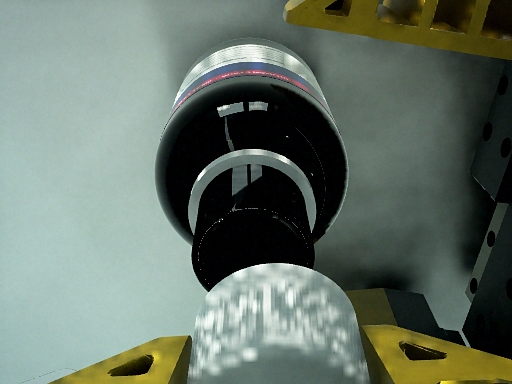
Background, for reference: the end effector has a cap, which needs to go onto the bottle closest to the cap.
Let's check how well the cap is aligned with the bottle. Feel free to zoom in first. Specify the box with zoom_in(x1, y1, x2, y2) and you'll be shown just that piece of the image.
zoom_in(130, 104, 410, 384)
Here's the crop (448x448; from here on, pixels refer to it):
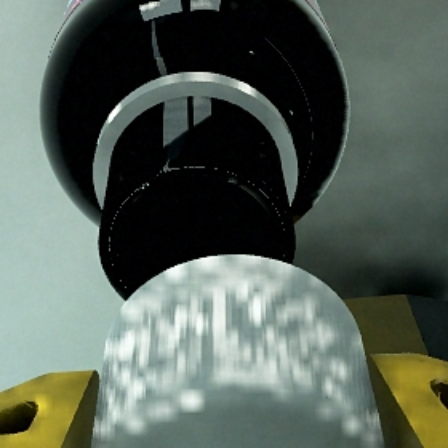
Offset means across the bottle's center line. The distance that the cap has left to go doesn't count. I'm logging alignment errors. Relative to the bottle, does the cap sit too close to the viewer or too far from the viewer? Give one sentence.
It sits too far from the viewer.
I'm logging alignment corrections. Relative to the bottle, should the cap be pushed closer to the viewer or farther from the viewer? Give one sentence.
It should be pushed closer to the viewer.
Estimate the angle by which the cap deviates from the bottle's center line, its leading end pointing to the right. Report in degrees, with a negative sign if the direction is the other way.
1
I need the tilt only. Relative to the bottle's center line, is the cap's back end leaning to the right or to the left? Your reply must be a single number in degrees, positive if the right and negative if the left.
-1
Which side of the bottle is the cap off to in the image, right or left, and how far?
Right, 3 mm
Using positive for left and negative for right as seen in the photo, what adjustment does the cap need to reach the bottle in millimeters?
+3 mm
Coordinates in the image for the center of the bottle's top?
[197, 246]
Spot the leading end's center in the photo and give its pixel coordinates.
[233, 361]
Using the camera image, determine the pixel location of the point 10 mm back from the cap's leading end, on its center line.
[236, 429]
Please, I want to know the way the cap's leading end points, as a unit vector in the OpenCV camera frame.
[0.01, -0.44, 0.90]
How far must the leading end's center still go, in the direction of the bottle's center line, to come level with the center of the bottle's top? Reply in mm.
14 mm
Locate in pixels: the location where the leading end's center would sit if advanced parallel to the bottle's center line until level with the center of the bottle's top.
[228, 286]
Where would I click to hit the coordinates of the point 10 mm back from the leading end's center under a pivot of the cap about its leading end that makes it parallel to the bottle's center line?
[238, 427]
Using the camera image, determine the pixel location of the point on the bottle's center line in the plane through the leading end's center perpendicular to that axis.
[198, 317]
